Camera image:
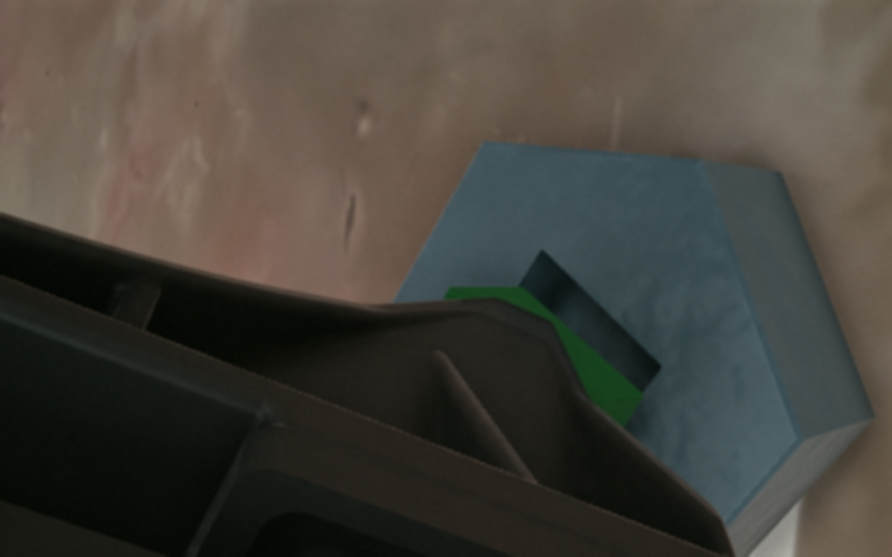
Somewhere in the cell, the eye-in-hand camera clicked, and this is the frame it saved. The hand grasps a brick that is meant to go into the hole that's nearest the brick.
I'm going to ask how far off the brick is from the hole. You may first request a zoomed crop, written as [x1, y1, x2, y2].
[330, 57, 830, 557]
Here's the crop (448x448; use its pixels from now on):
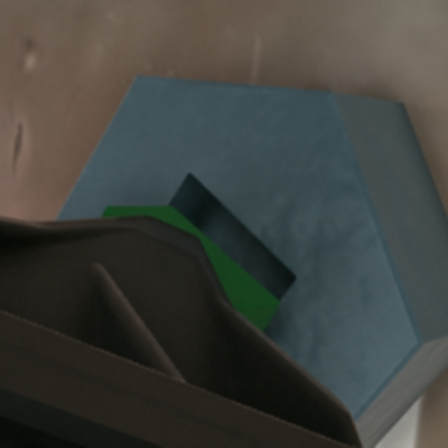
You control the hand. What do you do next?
Twist the brick 5.0° clockwise, as seen from its tail end. Shift the brick 6.2 mm up in the image and 0.8 mm away from the camera. Then slide it straight in.
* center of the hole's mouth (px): (199, 281)
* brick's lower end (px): (187, 314)
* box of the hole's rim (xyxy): [116, 171, 297, 394]
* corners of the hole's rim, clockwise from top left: (189, 171), (297, 277), (209, 394), (116, 285)
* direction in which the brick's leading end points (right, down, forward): [0.70, 0.00, 0.72]
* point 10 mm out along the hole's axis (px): (169, 286)
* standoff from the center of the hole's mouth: 6.9 mm
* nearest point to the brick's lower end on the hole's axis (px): (179, 284)
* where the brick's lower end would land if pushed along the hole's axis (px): (207, 311)
